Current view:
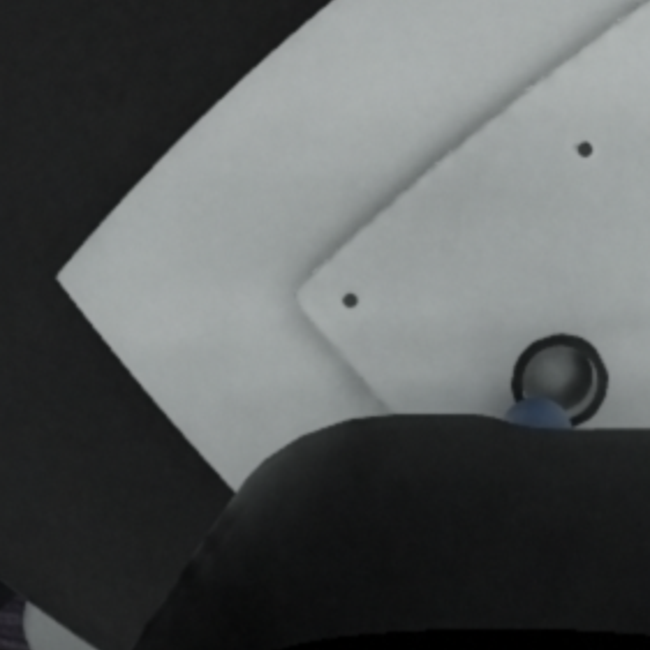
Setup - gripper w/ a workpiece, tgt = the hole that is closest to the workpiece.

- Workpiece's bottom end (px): [535, 431]
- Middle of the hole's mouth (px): [559, 383]
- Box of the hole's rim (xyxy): [521, 345, 597, 419]
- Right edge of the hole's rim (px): [597, 382]
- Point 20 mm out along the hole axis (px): [569, 403]
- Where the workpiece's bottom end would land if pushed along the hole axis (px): [534, 428]
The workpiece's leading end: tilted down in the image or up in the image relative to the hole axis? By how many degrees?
Unclear from this view: probably between 16° up and 18° down. A closer look or another angle would help.
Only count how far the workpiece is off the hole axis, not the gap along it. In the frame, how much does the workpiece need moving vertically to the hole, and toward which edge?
10.4 mm, toward the top edge
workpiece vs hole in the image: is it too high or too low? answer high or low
low
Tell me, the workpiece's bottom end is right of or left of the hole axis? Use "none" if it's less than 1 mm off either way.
Left
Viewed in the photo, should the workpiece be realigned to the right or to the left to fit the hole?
Right
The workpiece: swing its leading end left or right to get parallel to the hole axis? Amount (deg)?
Unclear from this view: probably between 16° left and 18° right. A closer look or another angle would help.
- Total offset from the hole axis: 11.9 mm
